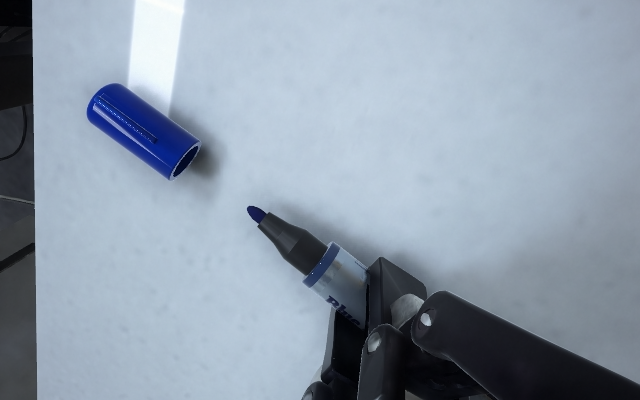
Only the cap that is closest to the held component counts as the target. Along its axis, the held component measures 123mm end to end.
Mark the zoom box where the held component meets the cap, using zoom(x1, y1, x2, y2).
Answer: zoom(110, 100, 300, 290)
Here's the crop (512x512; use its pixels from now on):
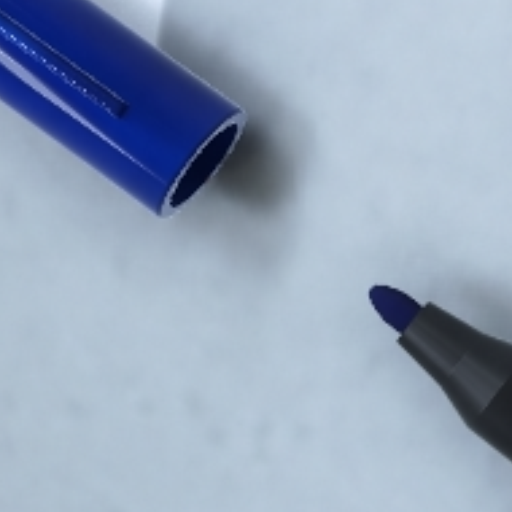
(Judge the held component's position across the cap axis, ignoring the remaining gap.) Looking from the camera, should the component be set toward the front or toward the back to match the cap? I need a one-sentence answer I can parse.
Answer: It should be set toward the back.
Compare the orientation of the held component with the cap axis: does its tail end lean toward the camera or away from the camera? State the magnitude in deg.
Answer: Toward, 4°
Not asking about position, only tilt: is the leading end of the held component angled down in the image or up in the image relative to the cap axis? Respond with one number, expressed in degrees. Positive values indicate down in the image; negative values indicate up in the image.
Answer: -2
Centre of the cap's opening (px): [204, 165]
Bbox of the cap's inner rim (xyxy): [169, 123, 237, 206]
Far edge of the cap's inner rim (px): [213, 171]
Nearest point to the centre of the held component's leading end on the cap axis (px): [371, 287]
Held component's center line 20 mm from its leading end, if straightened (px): [494, 378]
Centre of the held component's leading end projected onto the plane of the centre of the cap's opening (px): [198, 162]
